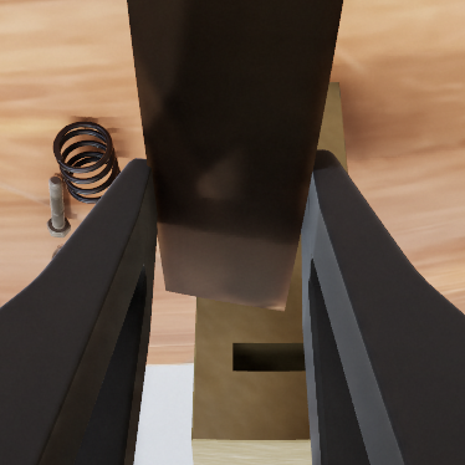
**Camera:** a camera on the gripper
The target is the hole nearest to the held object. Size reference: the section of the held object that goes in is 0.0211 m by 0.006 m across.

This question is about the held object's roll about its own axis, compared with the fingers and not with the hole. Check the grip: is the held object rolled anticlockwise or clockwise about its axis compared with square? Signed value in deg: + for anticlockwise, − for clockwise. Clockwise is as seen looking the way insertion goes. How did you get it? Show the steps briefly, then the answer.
Across its leading end, its midline runs from (169, 277) to (286, 296)
Square in the fingers, that would run from (168, 284) to (287, 288)
So it's rolled about 8° clockwise
=> -8
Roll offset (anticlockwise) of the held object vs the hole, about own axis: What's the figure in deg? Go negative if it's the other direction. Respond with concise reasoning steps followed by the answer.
Across its leading end, its midline runs from (169, 277) to (286, 296)
Matched to the hole, that would run from (168, 285) to (287, 288)
So it's rolled about 9° clockwise
=> -9
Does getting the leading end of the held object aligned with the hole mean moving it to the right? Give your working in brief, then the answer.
Leading end at (227, 287), hole at (285, 357)
Gap along the axis ≈ 34.4 mm
Pushed straight in, it lands at (224, 347)
Its miss has a component of 61.9 px to the left
Scale that way ≈ 4.8 px/mm
Offset = 61.9 / 4.8 = 12.9 mm
=> Yes
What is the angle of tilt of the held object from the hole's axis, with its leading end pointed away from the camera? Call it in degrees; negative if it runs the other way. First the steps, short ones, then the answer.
If it were straight, the held object would be seen about 23° from end-on
It's seen about 23° from end-on
Its rear end leans 23 - 23 = 0°
=> 0
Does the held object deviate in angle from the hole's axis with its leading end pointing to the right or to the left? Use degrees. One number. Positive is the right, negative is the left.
+1
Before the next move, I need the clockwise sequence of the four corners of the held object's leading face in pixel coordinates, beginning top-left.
(173, 263), (289, 281), (284, 311), (165, 292)
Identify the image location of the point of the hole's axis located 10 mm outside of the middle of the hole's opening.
(289, 342)
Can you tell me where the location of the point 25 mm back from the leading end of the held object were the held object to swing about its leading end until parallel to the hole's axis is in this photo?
(231, 225)
